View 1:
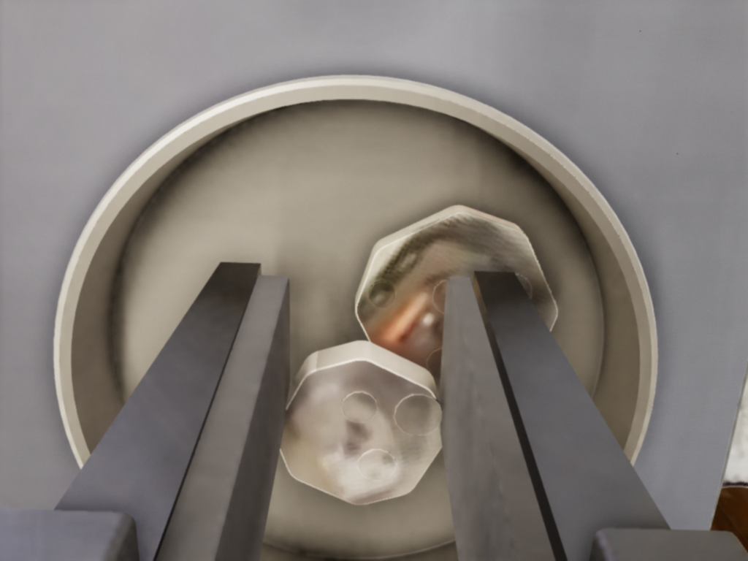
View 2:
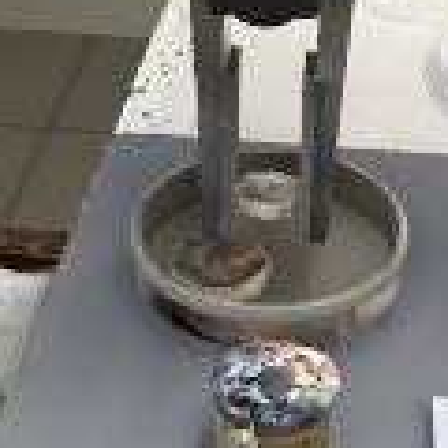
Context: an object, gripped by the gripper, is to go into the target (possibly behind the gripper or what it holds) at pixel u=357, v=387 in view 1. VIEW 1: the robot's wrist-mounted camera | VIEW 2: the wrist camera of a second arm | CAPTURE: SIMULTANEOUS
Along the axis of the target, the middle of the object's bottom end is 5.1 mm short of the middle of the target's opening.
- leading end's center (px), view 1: (360, 413)
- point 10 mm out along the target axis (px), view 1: (356, 429)
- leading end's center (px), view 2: (269, 202)
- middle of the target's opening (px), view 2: (270, 221)
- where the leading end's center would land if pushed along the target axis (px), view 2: (268, 219)
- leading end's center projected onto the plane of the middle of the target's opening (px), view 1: (361, 393)
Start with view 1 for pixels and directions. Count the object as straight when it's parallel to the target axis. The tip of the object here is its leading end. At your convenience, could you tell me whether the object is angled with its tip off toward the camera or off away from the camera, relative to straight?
Toward
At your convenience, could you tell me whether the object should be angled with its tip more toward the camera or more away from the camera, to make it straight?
Away
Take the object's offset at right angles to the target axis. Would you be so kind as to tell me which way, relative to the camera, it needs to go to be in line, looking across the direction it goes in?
Toward the camera
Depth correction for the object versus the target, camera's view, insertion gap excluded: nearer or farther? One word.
nearer
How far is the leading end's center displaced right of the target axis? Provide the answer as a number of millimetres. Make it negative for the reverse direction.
0
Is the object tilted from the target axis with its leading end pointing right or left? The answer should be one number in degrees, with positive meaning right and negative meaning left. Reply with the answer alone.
1
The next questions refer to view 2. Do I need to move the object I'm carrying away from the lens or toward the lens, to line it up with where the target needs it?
I need to move it toward the lens.
